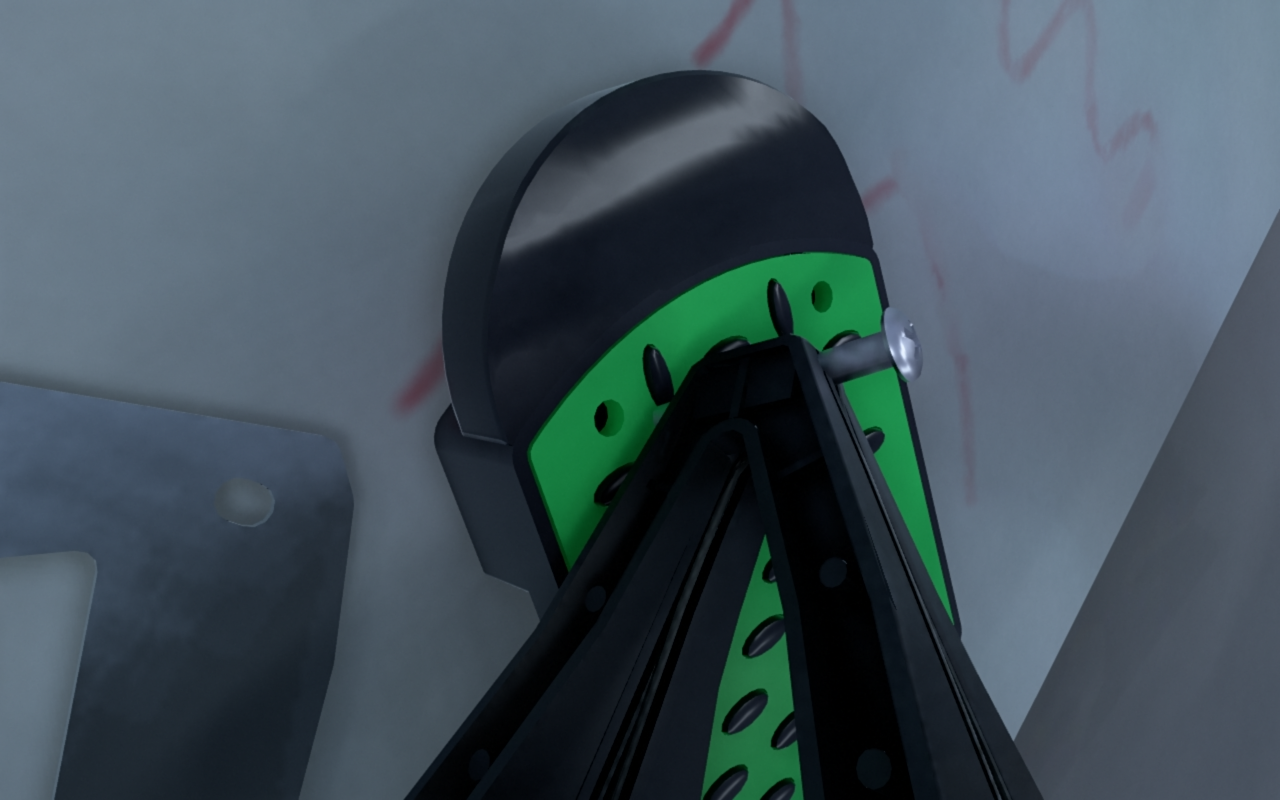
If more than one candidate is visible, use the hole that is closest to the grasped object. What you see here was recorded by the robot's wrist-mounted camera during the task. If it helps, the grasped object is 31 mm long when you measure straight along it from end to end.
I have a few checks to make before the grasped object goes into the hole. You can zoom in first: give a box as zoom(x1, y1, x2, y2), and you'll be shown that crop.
zoom(570, 270, 990, 690)
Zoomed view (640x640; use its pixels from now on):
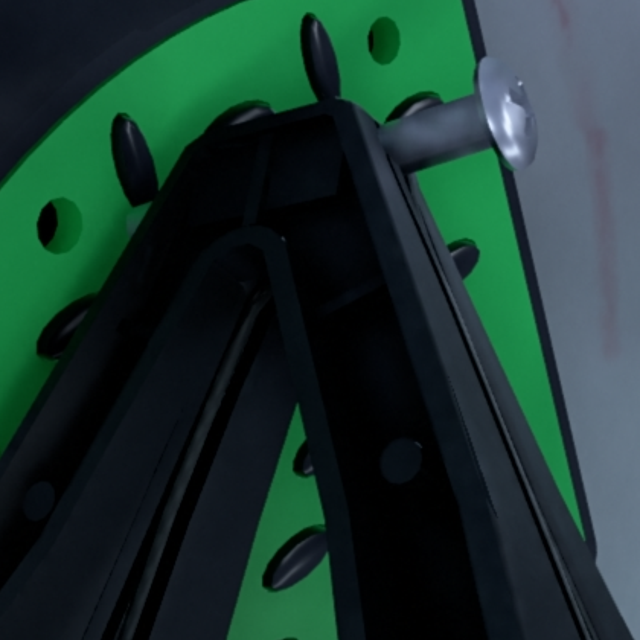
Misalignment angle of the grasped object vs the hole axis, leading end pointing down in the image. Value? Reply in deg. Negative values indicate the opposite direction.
22.2
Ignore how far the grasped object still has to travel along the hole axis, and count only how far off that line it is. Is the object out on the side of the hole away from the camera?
Yes
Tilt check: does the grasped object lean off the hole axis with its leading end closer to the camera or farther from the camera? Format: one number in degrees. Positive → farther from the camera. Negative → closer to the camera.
-16.9
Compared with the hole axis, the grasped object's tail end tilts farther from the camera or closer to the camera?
Farther
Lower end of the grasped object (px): [140, 232]
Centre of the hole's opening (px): [60, 226]
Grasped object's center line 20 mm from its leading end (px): [375, 155]
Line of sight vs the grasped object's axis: 59.5°
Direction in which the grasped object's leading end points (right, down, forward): [-0.81, 0.28, 0.52]
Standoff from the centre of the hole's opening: 0.0026 m
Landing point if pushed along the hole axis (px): [119, 229]
